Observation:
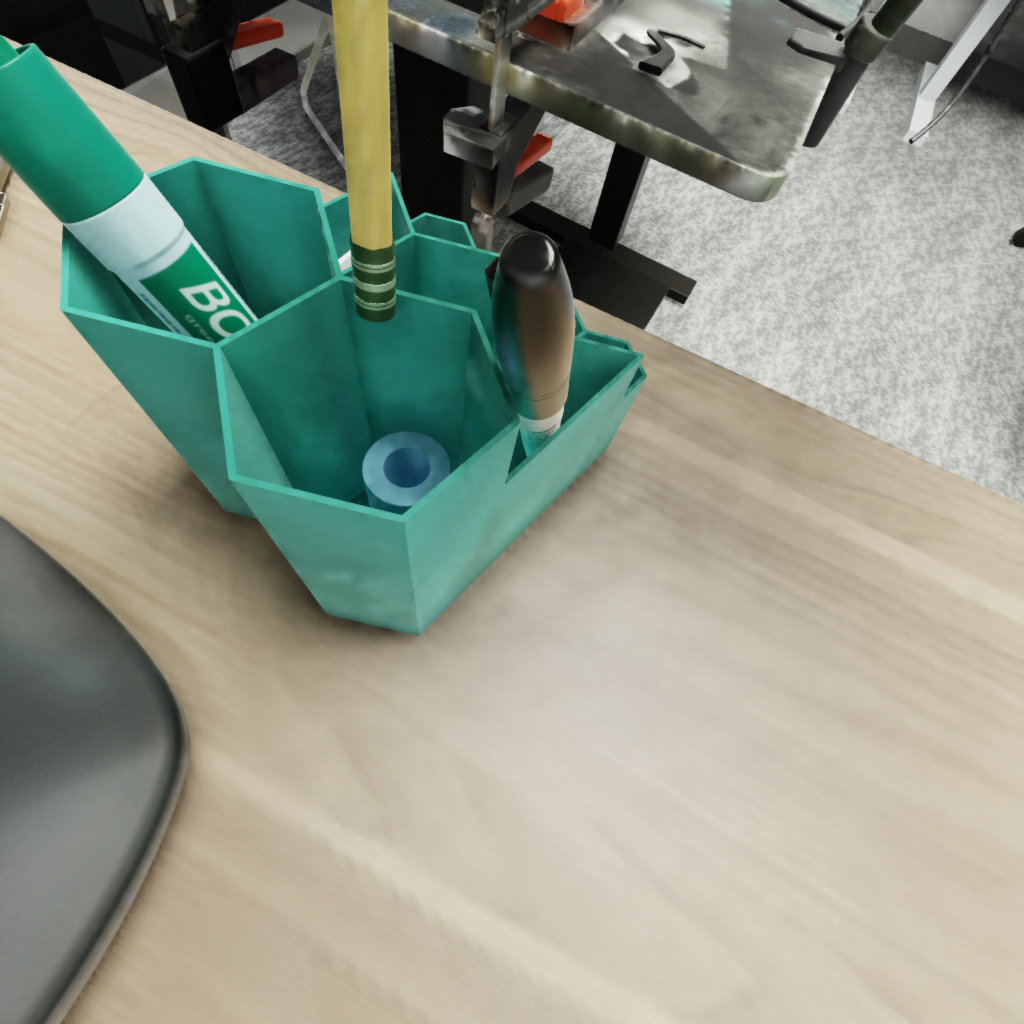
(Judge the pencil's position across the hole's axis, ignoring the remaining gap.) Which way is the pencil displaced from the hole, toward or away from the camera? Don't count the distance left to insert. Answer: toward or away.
away

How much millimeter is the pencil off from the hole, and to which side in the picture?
3 mm to the left

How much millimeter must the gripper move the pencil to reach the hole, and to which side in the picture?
3 mm to the right

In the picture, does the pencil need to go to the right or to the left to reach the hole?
It needs to go to the right.

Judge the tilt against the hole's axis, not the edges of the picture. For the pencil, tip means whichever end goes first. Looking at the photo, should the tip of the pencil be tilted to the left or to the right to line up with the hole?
To the right.

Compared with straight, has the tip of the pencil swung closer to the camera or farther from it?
closer
